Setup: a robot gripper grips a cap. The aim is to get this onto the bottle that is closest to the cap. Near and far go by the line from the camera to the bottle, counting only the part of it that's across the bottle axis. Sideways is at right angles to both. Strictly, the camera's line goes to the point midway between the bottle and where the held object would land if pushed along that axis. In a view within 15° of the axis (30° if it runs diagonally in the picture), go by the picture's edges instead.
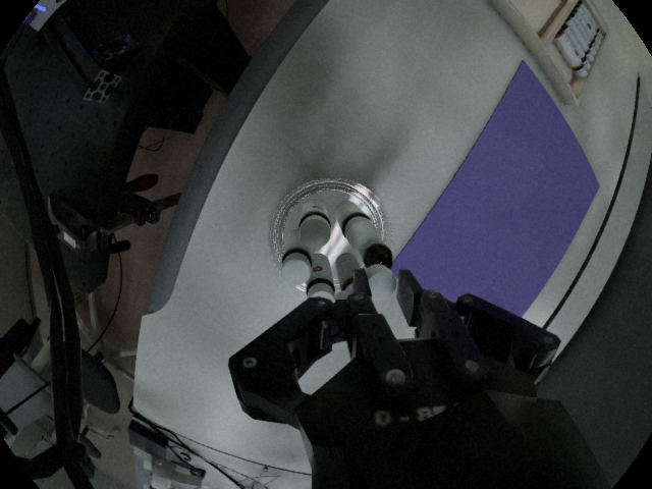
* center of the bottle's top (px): [381, 263]
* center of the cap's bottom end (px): [376, 277]
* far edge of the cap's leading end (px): [382, 288]
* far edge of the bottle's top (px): [386, 272]
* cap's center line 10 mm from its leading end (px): [379, 284]
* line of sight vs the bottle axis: 28°
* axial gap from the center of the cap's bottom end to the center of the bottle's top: 20.7 mm
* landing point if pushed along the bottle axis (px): [369, 266]
